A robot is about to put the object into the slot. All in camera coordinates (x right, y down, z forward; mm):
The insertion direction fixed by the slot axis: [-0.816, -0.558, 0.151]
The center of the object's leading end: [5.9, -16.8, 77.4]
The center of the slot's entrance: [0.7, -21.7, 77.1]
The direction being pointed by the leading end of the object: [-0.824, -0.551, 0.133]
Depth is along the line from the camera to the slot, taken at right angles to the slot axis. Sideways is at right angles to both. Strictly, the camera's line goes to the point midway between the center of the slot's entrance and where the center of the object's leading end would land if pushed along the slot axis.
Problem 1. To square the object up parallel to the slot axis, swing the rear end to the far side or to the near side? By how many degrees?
Near side, 1°

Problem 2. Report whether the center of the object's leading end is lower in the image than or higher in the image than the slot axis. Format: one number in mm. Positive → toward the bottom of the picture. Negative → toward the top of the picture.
1

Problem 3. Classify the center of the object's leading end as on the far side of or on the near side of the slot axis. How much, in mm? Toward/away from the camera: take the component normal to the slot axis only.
Far side, 1 mm

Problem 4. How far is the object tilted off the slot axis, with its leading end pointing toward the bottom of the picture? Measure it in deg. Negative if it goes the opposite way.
0
